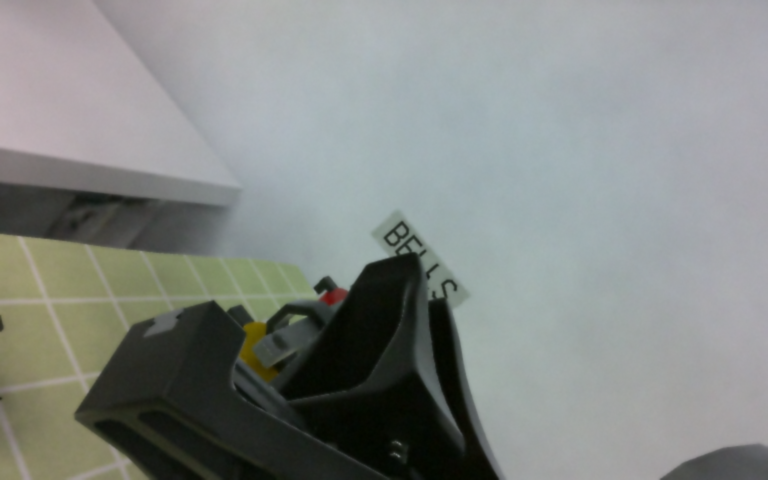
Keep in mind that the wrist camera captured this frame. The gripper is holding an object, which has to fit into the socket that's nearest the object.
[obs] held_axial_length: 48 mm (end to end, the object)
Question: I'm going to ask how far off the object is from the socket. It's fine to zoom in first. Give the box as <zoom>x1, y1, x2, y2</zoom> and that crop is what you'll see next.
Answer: <zoom>230, 300, 330, 400</zoom>
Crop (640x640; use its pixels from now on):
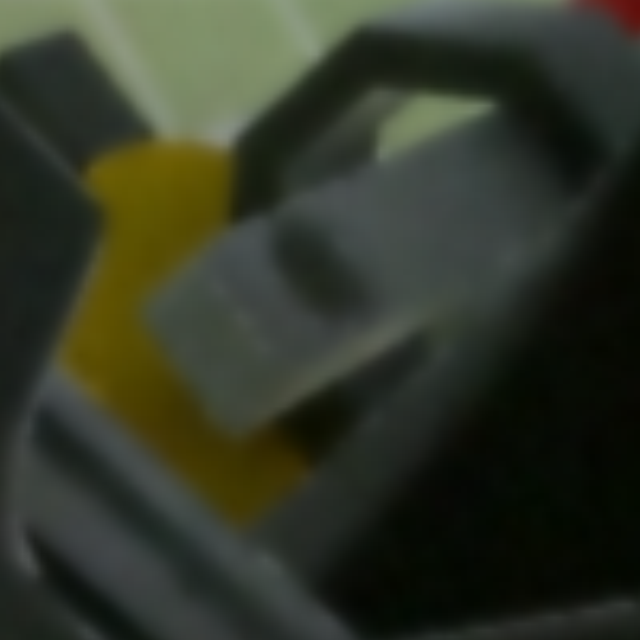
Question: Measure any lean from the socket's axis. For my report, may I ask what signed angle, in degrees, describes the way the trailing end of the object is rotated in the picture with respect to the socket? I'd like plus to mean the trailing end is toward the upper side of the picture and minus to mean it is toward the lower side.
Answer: -15°
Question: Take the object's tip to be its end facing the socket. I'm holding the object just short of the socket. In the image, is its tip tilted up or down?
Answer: Up
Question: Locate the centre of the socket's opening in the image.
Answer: (322, 270)
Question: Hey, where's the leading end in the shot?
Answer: (433, 347)
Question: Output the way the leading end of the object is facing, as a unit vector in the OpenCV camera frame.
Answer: [-0.88, 0.44, 0.20]
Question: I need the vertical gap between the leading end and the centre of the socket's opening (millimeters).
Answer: 1.9
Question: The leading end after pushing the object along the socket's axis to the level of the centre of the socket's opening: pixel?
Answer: (409, 368)
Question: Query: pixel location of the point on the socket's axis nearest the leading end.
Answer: (345, 249)
